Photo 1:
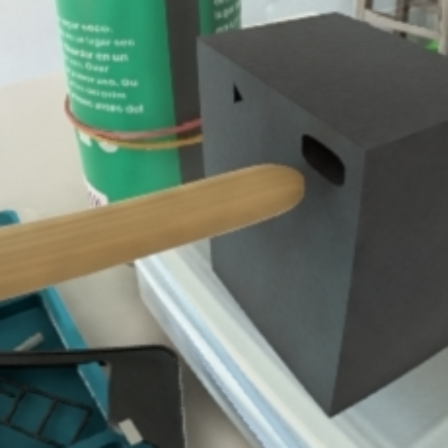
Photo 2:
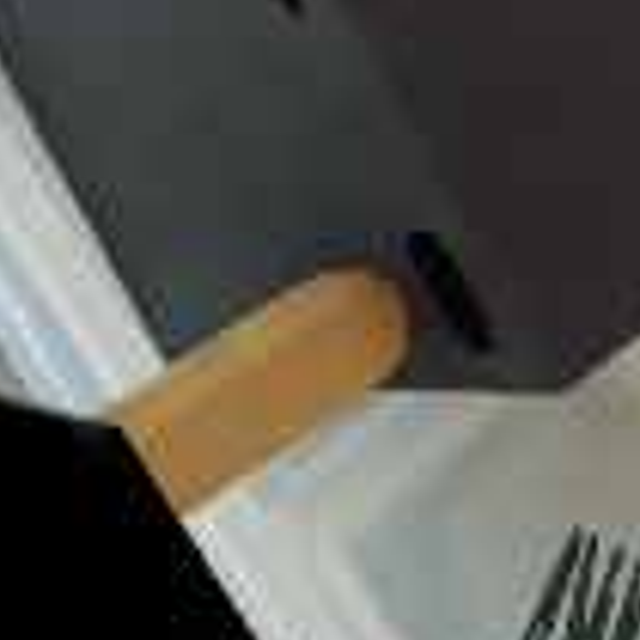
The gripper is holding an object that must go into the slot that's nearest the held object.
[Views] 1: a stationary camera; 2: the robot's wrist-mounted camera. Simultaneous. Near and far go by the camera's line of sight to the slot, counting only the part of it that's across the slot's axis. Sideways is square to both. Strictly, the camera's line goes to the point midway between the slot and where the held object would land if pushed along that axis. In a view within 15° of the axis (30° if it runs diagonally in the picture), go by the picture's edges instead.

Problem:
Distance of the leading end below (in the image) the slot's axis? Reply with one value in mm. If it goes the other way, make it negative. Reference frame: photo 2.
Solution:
-2.2
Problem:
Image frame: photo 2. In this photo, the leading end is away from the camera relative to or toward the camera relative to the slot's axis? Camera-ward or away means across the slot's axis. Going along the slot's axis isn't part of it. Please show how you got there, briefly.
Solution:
Photo 2: leading end at (393, 299), slot at (451, 292)
Photo 1: leading end at (299, 178), slot at (322, 159)
Let g be the gap along the axis, d the offset away from photo 2's camera, and s the offset downward in photo 2
s ≈ -2.2 mm
In photo 2 it looks 4.0 mm out along the axis: 0.86 g + 0.5 d = 4.0
In photo 1 it looks 1.7 mm across the axis (down is positive): 0.94 d + 0.35 s = 1.7
Solving: g = 3.1 mm, d = 2.6 mm
So: away
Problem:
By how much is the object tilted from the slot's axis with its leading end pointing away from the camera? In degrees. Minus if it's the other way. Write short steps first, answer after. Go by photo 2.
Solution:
If it were straight, the object would be seen about 61° from end-on
It's seen about 60° from end-on
Its back end leans 61 - 60 = 1° toward the camera, so its leading end points away from the camera
So: 1
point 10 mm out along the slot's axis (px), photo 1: (265, 178)
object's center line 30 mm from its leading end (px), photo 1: (107, 234)
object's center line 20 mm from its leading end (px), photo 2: (207, 421)
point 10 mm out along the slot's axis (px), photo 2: (361, 355)
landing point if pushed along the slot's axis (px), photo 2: (421, 280)
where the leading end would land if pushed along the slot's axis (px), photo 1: (316, 173)
